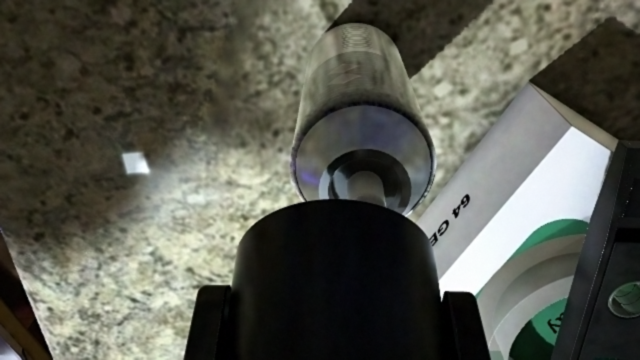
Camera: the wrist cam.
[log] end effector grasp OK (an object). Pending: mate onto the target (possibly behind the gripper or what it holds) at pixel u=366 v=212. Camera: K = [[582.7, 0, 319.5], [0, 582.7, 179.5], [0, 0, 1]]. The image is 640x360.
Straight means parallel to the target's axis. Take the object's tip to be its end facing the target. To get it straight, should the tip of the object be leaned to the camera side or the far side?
Lean it 19.1° to the far side.
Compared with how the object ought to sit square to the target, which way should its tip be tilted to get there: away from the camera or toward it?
Away from the camera
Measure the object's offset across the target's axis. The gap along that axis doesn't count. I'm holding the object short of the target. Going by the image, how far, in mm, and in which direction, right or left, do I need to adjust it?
9.5 mm, right
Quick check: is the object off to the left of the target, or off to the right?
It's off to the left.
